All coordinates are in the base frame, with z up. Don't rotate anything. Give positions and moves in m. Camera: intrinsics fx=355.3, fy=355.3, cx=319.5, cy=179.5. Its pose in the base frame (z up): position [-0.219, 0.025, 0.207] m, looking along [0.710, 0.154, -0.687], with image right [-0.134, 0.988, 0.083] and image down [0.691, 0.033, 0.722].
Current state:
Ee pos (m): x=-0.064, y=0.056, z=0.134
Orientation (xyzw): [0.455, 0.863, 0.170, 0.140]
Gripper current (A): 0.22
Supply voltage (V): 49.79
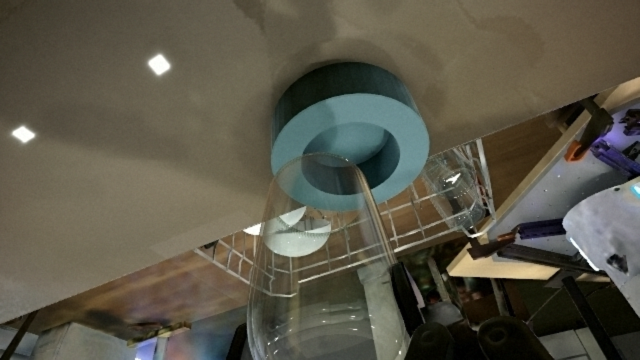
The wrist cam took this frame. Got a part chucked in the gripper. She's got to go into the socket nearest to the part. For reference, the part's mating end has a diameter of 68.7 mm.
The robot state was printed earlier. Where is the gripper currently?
x=-0.064, y=0.056, z=0.134
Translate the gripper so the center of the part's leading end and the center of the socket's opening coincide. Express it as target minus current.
x=-0.002, y=0.025, z=-0.032
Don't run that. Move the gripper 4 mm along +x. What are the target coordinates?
x=-0.060, y=0.056, z=0.134
